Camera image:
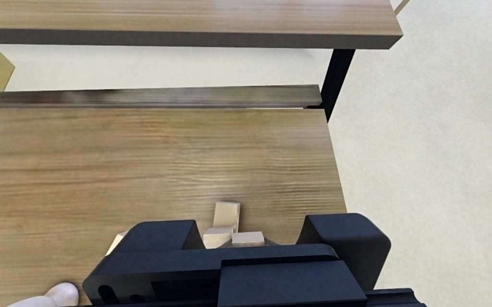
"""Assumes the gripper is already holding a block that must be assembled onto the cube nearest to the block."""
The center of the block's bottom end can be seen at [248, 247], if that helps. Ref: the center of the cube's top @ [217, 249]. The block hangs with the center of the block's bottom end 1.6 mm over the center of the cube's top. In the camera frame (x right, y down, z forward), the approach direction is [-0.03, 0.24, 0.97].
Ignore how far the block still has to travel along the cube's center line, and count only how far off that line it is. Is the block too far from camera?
No

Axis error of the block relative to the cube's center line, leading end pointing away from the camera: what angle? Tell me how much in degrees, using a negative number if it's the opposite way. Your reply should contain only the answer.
-2

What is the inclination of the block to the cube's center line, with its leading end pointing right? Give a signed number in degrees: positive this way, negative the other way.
1
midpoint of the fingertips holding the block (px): [246, 242]
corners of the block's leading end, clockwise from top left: [233, 232], [261, 231], [263, 263], [234, 265]
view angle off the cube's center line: 20°
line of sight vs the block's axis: 19°
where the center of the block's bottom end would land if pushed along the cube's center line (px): [248, 247]
